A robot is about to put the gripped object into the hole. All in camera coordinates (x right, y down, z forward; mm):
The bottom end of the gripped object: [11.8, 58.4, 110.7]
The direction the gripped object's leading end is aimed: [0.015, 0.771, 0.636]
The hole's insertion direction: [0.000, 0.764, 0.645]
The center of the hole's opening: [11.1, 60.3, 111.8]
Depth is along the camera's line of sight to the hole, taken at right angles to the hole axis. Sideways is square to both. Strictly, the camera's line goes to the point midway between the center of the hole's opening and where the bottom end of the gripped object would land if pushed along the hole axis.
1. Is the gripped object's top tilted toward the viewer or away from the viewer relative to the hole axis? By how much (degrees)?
0 degrees
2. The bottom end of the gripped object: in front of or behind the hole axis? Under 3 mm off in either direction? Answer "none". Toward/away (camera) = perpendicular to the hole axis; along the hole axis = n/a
none
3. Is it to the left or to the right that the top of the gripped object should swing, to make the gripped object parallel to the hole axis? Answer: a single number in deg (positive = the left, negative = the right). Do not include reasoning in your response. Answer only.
-1
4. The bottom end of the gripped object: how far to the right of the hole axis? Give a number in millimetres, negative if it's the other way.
1
